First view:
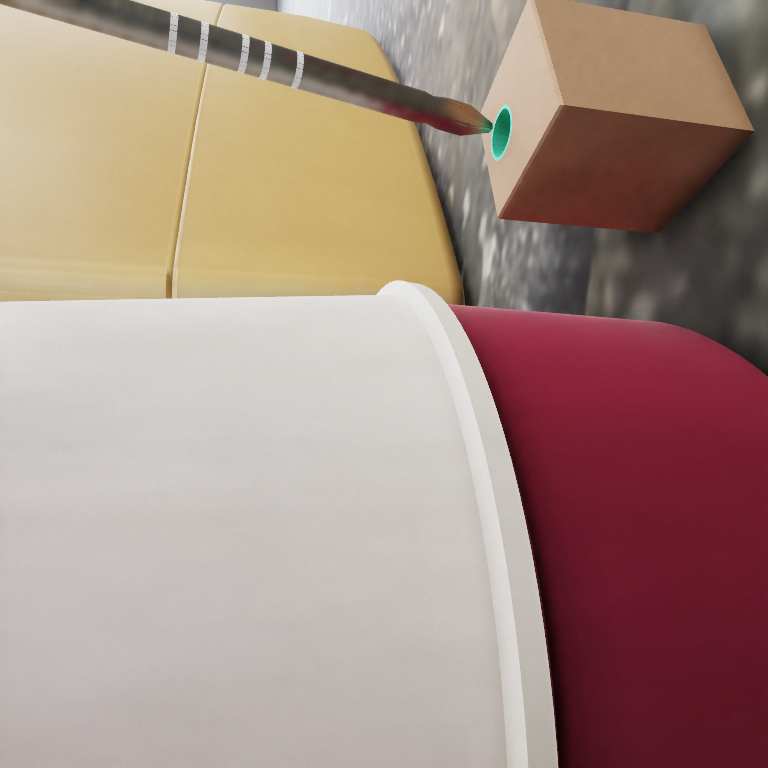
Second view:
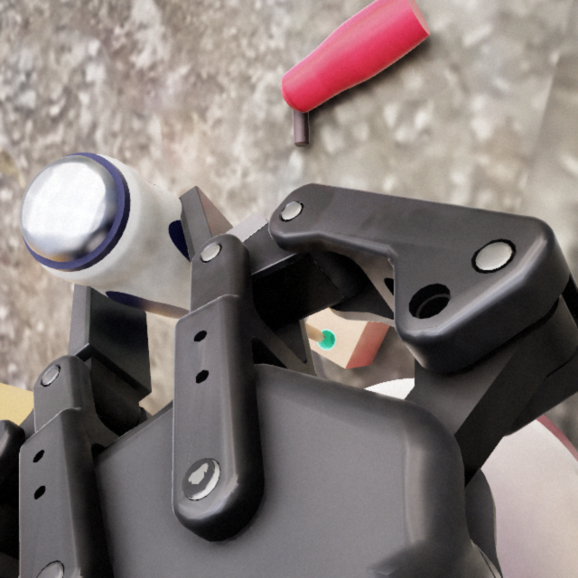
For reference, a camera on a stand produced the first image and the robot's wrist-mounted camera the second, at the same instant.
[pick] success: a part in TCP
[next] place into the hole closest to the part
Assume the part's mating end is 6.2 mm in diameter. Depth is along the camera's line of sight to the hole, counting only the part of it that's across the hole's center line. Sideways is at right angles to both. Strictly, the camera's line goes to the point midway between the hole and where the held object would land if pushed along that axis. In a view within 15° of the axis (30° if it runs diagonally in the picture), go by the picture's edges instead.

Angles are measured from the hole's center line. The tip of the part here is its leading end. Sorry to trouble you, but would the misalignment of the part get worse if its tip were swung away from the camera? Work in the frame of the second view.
Yes
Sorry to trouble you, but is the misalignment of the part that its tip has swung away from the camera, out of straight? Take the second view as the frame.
Yes
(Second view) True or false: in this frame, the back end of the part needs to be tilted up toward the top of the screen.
False
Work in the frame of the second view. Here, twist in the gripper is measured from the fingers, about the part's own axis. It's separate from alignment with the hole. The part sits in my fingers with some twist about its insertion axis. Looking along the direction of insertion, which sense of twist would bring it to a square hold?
Clockwise
